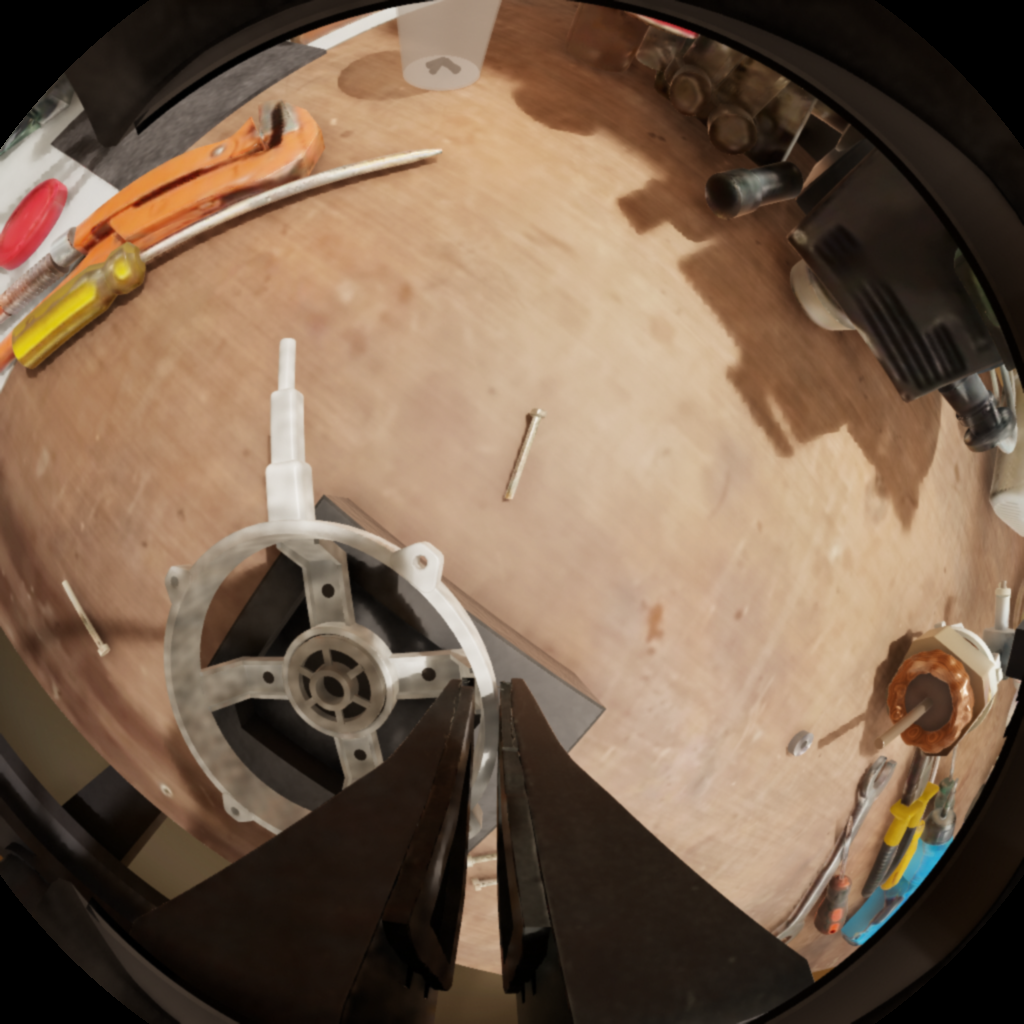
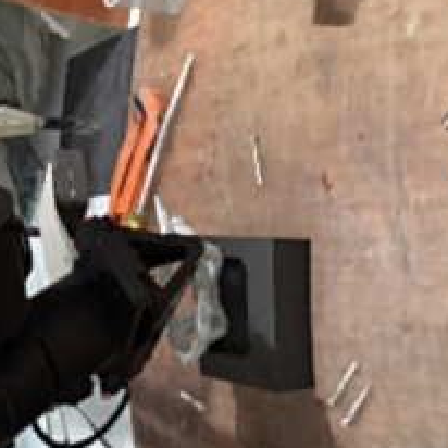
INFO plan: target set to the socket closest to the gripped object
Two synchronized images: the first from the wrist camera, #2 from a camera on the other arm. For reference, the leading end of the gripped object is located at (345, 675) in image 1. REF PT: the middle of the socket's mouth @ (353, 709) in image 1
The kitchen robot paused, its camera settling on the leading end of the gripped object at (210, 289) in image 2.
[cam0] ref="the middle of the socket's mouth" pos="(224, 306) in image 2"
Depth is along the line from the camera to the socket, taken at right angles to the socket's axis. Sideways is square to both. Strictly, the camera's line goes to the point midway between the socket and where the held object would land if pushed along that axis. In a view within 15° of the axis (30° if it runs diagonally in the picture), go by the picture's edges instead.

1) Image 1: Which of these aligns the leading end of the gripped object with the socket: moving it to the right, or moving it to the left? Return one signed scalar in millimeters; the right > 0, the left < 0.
6.5
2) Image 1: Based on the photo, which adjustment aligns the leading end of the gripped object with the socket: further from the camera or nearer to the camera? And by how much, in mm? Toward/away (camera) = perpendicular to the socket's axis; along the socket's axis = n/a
13.3 mm further
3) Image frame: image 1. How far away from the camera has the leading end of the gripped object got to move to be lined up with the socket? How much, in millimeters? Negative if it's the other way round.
13.3
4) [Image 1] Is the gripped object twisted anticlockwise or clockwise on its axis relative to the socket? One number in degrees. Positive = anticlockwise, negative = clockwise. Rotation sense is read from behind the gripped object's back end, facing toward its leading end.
0
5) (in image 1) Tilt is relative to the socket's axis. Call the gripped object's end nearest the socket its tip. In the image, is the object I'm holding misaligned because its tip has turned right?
Yes
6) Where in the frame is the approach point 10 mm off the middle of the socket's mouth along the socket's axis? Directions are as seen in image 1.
(347, 723)
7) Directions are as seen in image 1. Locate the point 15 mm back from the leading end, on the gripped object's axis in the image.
(326, 693)
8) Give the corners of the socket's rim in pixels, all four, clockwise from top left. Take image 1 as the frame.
(326, 558), (505, 693), (385, 824), (222, 711)
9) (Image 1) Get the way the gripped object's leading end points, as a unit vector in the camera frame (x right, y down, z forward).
[-0.02, 0.03, 1.00]
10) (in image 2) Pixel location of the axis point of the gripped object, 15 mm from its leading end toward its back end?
(193, 290)
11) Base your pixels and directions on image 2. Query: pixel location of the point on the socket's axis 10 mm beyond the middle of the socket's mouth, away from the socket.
(213, 307)
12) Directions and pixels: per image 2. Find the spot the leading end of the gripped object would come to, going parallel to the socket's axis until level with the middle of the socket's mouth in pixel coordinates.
(218, 288)
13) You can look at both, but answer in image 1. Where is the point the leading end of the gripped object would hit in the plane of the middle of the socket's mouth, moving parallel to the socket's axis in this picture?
(350, 666)
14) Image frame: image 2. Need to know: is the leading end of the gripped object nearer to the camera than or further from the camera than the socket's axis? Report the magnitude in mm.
8.1 mm further
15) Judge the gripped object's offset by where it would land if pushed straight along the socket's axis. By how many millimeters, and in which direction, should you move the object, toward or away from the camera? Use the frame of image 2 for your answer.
8.1 mm toward the camera
